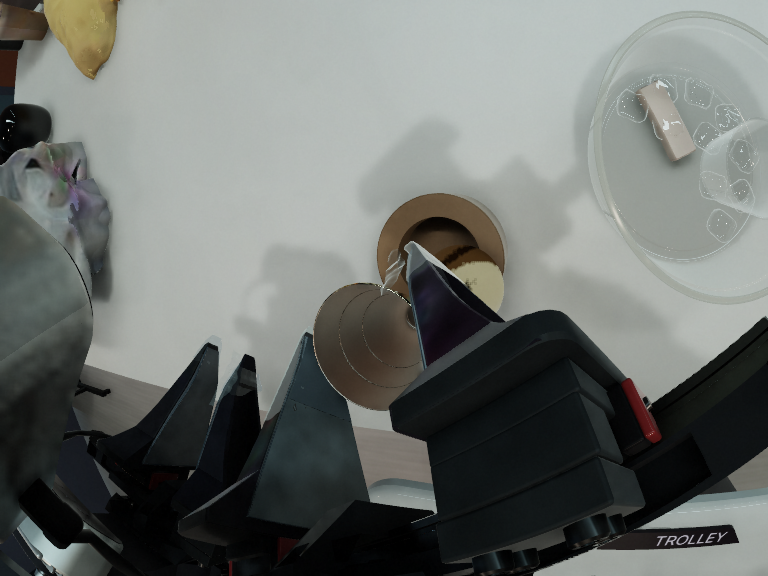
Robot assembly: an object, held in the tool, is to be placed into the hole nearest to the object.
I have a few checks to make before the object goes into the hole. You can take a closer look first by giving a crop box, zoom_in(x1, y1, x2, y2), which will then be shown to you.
zoom_in(260, 90, 590, 420)
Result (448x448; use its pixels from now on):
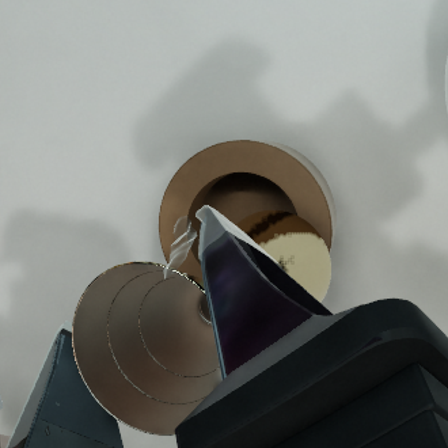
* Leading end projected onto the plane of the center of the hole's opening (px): (274, 266)
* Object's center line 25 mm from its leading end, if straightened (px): (263, 282)
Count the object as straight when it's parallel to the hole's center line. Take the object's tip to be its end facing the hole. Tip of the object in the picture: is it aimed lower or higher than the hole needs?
lower
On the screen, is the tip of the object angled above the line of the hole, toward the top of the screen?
No
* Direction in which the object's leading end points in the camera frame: [0.42, -0.16, 0.89]
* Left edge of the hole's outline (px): (186, 226)
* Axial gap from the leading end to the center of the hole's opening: 2.9 mm
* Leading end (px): (273, 268)
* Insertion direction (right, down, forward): [0.35, -0.23, 0.91]
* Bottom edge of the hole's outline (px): (240, 286)
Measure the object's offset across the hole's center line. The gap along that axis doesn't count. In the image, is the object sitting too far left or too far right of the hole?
Right
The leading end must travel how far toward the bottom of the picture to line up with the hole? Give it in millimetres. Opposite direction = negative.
-15.6
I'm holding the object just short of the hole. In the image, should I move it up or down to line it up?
up
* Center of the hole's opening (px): (241, 230)
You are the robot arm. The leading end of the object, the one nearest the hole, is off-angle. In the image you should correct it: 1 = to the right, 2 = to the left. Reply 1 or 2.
2
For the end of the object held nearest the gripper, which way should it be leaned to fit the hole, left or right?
right
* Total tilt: 6°
